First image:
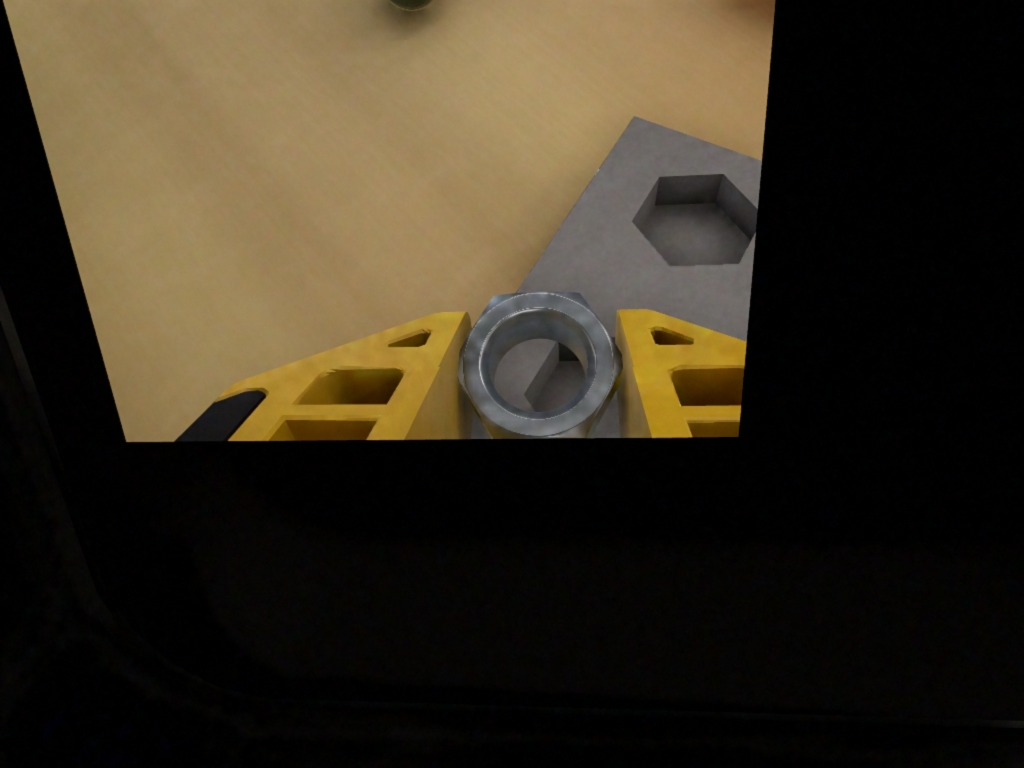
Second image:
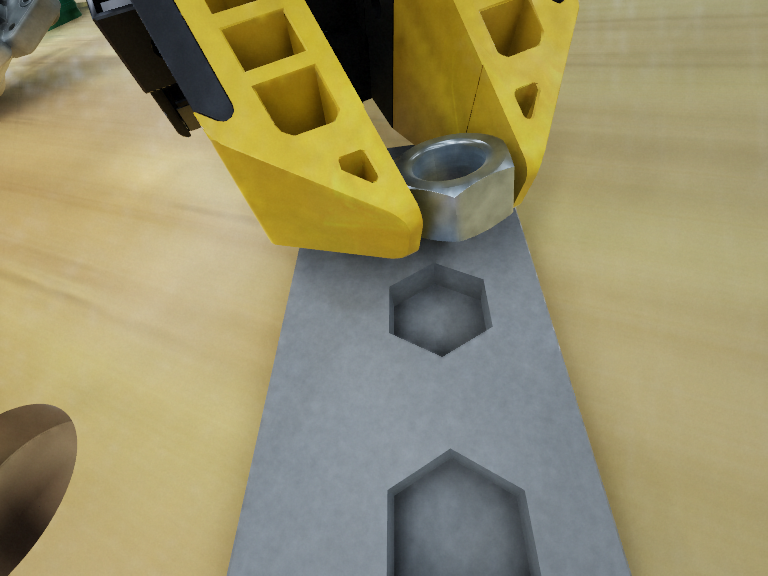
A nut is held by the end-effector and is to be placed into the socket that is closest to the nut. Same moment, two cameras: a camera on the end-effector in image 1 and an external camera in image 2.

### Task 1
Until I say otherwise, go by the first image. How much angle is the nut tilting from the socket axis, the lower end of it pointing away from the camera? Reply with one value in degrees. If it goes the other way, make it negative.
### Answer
+10

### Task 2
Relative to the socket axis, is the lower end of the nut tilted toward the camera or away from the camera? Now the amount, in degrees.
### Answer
10 degrees away

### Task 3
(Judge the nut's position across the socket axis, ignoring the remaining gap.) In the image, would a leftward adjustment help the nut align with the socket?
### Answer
No

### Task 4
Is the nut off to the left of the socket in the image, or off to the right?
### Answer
It's off to the left.

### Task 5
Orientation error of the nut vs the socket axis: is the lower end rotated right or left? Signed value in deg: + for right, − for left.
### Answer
-1

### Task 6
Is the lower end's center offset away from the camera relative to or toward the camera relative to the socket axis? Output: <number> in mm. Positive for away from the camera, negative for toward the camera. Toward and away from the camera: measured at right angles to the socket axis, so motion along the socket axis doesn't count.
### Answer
-8

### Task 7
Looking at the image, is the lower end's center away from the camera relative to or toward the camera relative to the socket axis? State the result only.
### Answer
Toward
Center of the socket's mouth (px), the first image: (596, 392)
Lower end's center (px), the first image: (540, 384)
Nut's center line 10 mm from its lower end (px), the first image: (538, 365)
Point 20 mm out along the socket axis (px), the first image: (600, 340)
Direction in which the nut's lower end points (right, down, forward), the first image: [0.07, 0.28, 0.96]
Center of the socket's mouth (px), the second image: (437, 305)
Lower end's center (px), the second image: (453, 208)
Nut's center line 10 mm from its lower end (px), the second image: (448, 165)
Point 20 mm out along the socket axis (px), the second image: (434, 249)
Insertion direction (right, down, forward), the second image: [0.15, 0.59, 0.79]
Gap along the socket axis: 20 mm
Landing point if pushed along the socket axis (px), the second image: (452, 267)
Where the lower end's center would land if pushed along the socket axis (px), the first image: (544, 431)
